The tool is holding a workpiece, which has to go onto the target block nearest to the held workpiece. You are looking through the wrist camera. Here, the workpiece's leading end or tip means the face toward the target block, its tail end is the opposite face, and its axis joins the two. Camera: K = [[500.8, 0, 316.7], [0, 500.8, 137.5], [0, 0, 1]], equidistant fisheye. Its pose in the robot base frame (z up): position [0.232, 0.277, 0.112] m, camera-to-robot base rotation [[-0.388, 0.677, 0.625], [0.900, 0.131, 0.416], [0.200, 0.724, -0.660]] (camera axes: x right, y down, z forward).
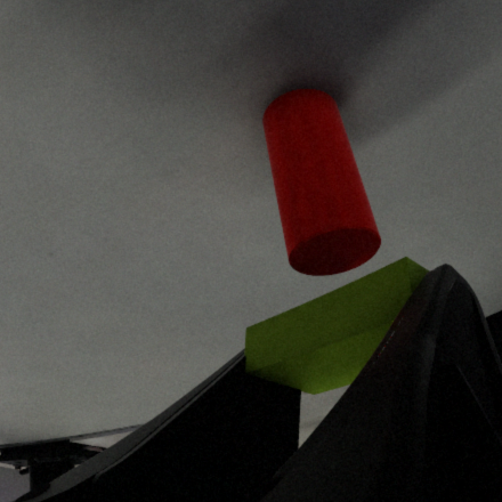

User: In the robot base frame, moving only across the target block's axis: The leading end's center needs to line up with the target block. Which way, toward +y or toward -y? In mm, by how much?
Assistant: 1.2 mm -y
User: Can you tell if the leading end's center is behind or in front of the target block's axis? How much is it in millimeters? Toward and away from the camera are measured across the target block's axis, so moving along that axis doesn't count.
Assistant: 2.0 mm behind
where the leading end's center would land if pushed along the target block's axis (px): (337,257)
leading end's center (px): (351,313)
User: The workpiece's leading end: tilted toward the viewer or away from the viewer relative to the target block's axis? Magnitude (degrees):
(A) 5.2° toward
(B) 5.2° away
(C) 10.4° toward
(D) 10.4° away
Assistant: B
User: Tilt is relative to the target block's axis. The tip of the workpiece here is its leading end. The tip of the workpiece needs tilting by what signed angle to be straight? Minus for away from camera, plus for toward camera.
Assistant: +5.2°
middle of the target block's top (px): (335,253)
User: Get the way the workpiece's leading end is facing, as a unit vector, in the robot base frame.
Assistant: [-0.01, 0.19, -0.98]
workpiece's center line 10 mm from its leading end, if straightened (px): (361,350)
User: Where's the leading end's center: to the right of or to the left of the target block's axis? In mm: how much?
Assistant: 0.1 mm right
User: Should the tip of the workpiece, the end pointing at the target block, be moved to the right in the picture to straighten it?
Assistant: No
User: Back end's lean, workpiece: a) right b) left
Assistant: b
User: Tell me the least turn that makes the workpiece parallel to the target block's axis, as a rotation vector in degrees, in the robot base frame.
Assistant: [-11, -1, 0]
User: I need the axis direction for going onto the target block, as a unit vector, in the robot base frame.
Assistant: [0.00, 0.00, -1.00]
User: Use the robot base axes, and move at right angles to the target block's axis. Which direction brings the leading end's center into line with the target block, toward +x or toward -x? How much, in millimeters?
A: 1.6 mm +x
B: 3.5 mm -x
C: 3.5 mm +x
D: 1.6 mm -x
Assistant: D
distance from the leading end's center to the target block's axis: 2.0 mm
